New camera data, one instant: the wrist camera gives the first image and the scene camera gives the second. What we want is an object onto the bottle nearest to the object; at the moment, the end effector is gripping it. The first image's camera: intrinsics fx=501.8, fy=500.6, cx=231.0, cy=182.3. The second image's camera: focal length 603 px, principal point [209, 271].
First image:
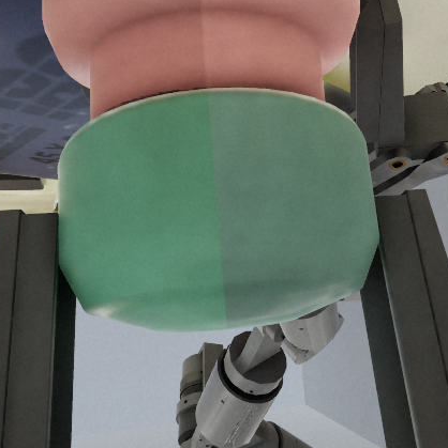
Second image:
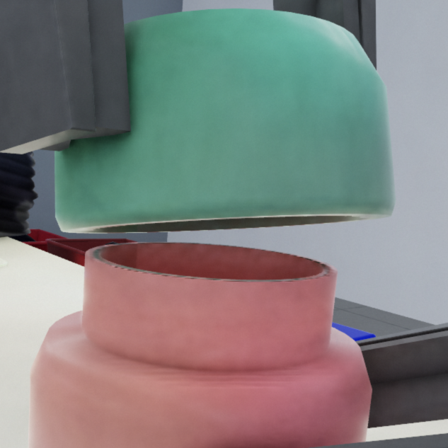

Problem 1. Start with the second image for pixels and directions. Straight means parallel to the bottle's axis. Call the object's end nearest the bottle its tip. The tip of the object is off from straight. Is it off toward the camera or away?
toward

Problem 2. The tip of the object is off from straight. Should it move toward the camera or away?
away

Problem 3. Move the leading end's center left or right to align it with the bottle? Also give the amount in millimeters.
2.6 mm left

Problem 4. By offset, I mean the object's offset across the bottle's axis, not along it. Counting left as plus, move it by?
2.6 mm

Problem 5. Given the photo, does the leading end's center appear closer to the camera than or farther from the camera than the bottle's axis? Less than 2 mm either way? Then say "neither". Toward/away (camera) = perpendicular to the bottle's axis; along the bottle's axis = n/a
neither

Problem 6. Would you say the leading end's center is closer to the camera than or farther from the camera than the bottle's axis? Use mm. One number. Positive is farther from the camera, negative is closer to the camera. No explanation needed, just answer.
-1.4

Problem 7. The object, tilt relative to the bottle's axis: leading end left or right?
right
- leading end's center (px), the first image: [213, 160]
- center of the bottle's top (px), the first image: [209, 127]
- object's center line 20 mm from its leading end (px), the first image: [219, 237]
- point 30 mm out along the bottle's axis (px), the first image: [217, 248]
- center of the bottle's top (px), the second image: [212, 258]
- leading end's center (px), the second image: [227, 224]
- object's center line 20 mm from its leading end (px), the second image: [223, 133]
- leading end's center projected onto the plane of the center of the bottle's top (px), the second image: [224, 260]
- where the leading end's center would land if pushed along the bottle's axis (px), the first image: [212, 130]

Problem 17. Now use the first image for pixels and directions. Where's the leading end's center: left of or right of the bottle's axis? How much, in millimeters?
0.5 mm right
